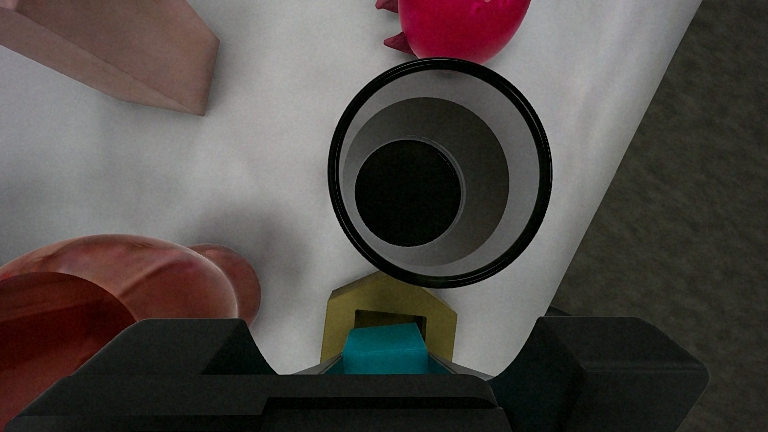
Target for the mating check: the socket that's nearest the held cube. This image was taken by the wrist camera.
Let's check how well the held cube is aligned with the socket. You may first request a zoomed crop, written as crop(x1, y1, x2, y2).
crop(310, 260, 460, 410)
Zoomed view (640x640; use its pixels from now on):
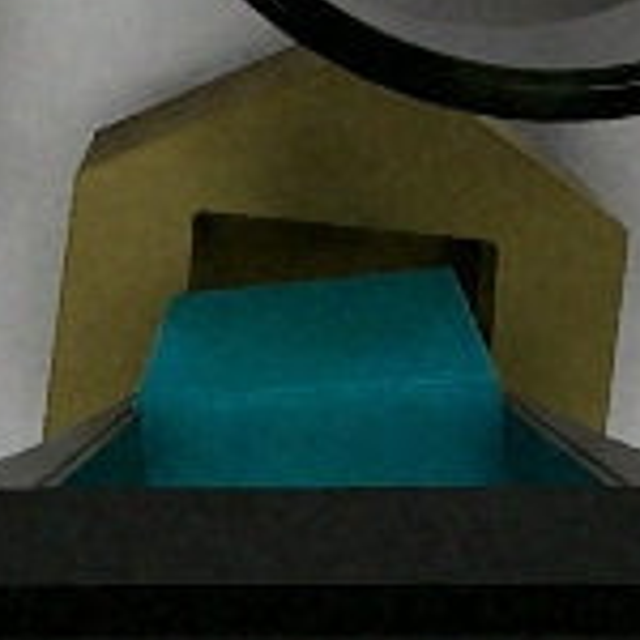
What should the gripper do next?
Swing the held cube's tail end 4.3° to the far side, pivoting on its leading end. Roll it 11.6° clockwise, as seen from its tail end. Shift the held cube 0.002 m right and 0.004 m to the near side. Then guide it straight in.
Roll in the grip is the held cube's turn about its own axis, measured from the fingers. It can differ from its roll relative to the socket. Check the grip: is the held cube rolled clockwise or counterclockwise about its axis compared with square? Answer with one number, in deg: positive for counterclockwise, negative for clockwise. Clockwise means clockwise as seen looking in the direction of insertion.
+4.6
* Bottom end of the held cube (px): (328, 410)
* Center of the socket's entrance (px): (337, 367)
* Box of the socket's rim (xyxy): [160, 209, 511, 522]
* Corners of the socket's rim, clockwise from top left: (195, 209), (511, 242), (477, 522), (160, 495)
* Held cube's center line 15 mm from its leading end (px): (334, 458)
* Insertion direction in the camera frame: [-0.06, 0.00, 1.00]
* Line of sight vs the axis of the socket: 26.5°
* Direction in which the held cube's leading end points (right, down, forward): [-0.04, 0.08, 1.00]
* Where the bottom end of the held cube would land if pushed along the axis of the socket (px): (327, 398)
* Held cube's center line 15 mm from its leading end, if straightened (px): (336, 466)
